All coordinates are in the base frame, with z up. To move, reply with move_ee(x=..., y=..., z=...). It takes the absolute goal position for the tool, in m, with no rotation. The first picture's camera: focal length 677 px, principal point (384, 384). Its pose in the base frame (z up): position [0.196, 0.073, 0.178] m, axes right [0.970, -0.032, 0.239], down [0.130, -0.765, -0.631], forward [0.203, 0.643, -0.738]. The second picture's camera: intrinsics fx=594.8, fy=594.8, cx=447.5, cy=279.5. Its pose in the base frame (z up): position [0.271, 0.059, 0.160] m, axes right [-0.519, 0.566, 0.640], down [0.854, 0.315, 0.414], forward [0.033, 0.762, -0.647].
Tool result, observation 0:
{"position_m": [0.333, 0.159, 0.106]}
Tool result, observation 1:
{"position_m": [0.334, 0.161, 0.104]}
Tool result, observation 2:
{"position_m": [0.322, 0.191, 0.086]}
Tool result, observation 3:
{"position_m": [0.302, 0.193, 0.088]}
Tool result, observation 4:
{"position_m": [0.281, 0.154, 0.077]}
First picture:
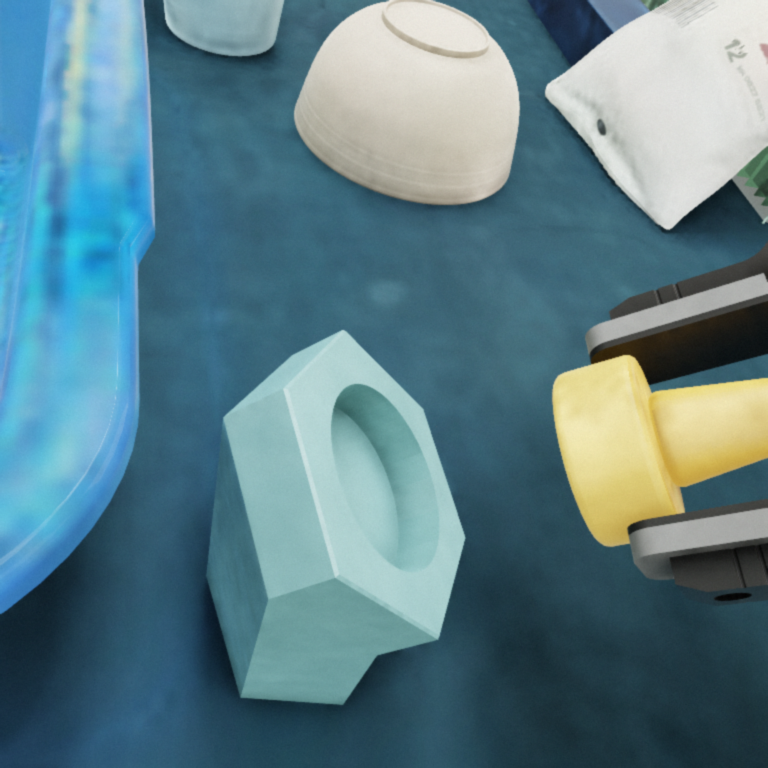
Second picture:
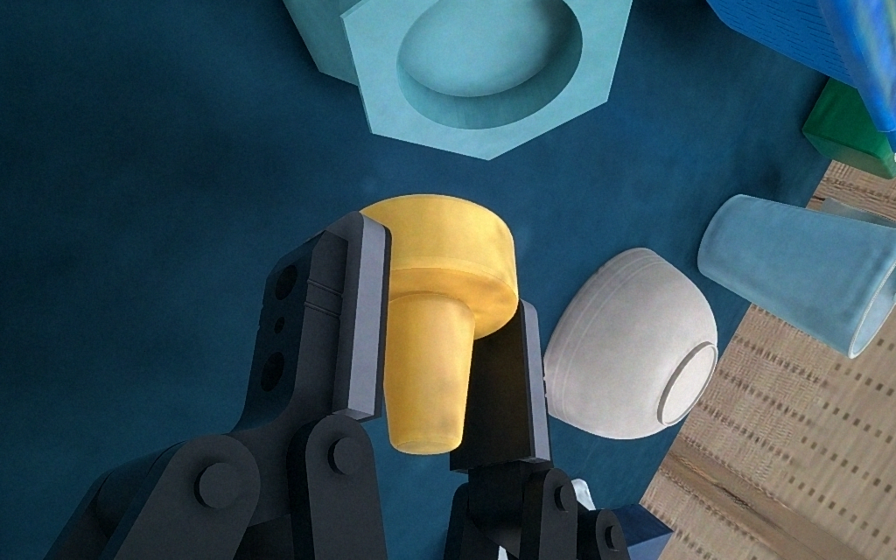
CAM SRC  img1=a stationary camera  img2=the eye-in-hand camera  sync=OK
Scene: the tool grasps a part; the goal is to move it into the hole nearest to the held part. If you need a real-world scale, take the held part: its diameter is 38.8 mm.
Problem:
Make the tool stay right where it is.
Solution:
move_ee(x=0.281, y=0.154, z=0.077)

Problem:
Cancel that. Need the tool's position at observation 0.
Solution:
[0.333, 0.159, 0.106]
